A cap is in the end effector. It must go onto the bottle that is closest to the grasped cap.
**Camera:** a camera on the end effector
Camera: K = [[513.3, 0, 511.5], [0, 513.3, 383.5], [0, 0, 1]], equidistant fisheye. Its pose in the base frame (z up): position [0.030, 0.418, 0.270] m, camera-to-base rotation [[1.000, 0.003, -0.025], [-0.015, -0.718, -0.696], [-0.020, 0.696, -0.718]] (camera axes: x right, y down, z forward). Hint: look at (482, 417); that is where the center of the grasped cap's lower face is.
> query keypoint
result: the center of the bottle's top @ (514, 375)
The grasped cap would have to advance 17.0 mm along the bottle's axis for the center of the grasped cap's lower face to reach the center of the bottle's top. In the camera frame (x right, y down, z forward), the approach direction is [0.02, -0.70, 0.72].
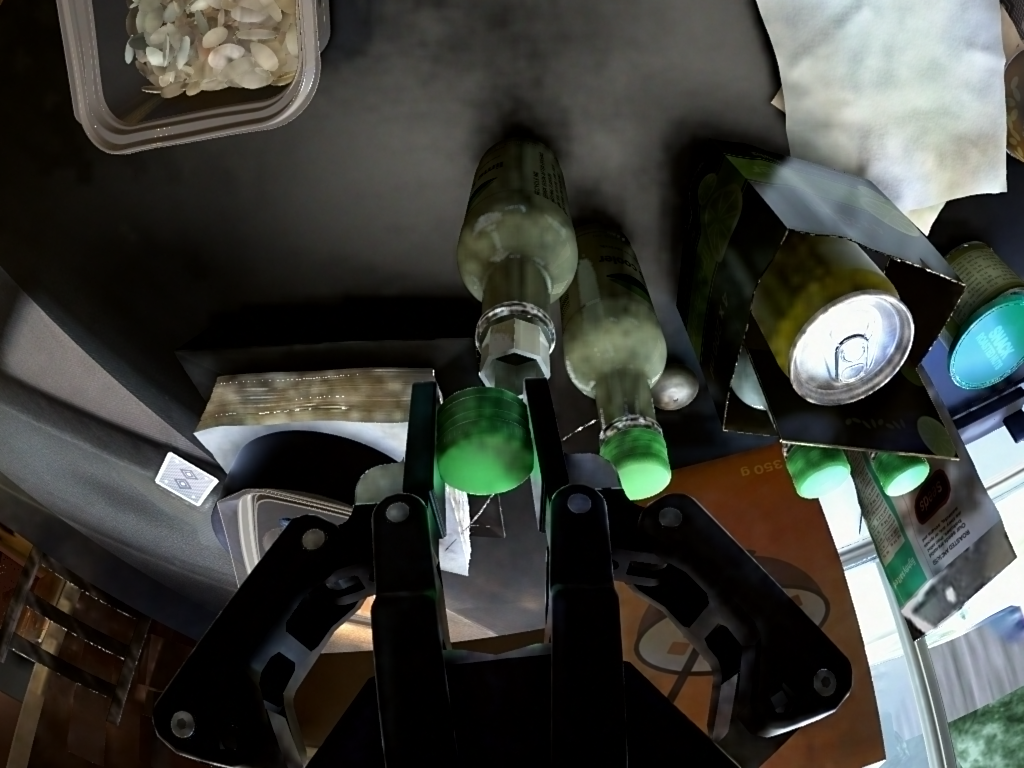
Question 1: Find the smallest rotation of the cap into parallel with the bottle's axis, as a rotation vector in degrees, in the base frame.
[1, -6, 0]
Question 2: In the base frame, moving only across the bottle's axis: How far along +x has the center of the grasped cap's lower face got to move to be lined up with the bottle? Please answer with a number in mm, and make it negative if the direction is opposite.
8.4
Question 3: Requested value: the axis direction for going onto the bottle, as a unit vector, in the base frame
[0.00, 0.00, -1.00]
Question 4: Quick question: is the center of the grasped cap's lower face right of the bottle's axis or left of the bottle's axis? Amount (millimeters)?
8.4 mm left
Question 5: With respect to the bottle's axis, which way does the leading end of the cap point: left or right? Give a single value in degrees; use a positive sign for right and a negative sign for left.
-6
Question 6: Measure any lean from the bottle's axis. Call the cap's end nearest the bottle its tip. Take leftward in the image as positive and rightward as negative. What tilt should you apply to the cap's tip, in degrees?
-6°
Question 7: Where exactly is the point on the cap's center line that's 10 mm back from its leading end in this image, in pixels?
(484, 446)
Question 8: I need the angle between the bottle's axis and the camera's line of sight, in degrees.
43
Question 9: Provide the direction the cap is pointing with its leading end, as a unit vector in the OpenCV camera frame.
[-0.08, -0.68, 0.73]
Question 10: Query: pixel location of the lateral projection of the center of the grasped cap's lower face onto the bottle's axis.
(513, 418)
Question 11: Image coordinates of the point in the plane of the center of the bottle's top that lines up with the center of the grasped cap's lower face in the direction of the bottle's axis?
(486, 374)
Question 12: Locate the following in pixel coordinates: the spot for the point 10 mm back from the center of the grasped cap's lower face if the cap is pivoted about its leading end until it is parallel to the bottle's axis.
(480, 446)
